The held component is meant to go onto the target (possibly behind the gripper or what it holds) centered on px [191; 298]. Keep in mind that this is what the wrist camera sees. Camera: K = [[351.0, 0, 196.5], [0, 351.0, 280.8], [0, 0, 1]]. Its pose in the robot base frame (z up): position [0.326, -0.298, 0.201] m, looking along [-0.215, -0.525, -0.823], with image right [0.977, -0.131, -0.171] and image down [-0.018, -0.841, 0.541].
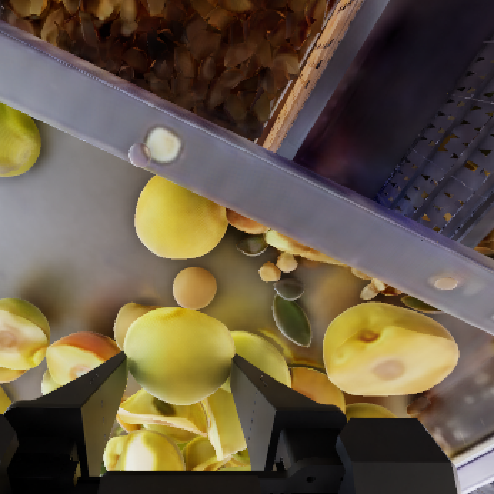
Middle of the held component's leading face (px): (178, 349)
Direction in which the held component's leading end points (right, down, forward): [-0.04, -0.44, 0.90]
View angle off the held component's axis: 37°
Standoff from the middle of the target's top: 41.7 mm
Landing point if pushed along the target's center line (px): (191, 306)
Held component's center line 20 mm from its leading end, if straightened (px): (170, 375)

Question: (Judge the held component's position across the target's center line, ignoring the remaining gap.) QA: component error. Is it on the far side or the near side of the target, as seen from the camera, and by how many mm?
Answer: Far side, 6.5 mm

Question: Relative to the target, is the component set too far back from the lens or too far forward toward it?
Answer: Too far back from the lens, 6.5 mm.

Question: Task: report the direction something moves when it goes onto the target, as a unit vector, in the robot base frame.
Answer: [0.00, 0.00, -1.00]

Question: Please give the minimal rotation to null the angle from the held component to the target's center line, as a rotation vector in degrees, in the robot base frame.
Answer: [6, -13, 0]

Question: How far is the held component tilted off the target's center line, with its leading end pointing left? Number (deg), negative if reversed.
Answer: 10

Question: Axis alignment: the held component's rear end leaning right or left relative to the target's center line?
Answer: Right

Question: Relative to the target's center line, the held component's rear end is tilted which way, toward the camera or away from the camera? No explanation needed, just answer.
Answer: Toward

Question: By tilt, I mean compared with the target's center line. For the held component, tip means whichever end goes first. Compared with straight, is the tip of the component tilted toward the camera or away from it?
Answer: The tip is tilted 10° away from the camera.

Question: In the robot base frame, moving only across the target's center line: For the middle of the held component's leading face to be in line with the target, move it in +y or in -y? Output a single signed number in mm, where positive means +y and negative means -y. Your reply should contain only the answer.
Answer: 6.9

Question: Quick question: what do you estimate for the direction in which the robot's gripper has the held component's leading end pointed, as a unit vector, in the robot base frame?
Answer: [-0.22, -0.10, -0.97]
